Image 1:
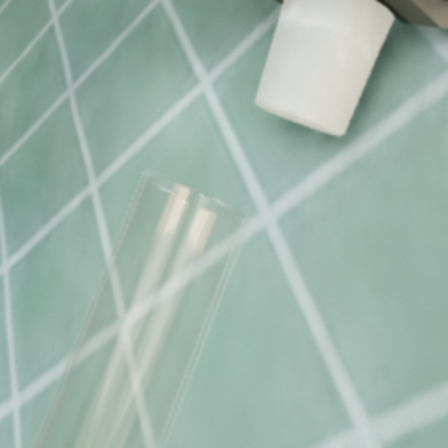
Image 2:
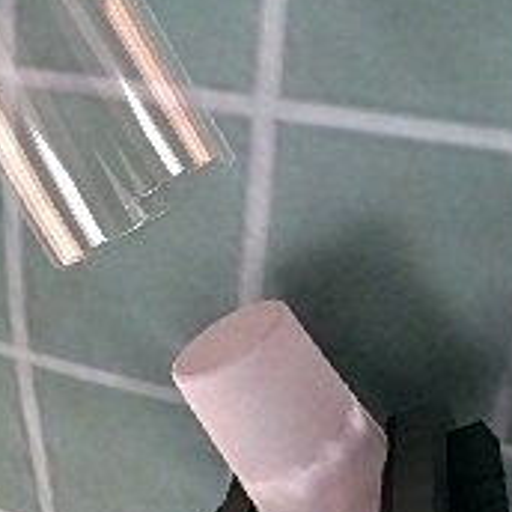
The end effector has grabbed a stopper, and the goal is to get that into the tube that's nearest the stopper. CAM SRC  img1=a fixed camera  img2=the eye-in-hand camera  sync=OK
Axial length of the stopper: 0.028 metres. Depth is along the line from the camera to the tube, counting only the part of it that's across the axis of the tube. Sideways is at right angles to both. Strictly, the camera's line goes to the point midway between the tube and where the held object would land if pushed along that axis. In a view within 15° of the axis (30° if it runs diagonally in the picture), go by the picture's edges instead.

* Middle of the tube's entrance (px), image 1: (196, 194)
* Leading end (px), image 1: (297, 120)
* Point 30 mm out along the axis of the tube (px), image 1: (257, 36)
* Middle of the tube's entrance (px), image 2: (145, 212)
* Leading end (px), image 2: (226, 336)
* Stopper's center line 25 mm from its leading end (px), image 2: (330, 484)
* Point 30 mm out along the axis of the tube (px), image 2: (303, 449)
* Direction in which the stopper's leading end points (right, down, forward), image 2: [-0.50, -0.86, -0.15]
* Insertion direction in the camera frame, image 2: [-0.49, -0.86, -0.16]
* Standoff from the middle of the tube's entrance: 19 mm
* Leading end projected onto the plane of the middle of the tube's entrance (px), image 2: (139, 200)
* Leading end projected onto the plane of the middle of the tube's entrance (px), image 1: (259, 220)
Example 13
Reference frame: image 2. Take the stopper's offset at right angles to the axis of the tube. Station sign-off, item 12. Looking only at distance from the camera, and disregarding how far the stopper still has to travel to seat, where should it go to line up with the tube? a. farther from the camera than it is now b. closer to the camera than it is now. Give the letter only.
b
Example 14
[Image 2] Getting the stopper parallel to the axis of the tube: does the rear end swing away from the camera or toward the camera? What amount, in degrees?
Away, 1°
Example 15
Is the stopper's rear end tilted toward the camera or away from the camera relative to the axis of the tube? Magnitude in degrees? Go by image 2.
Toward, 1°
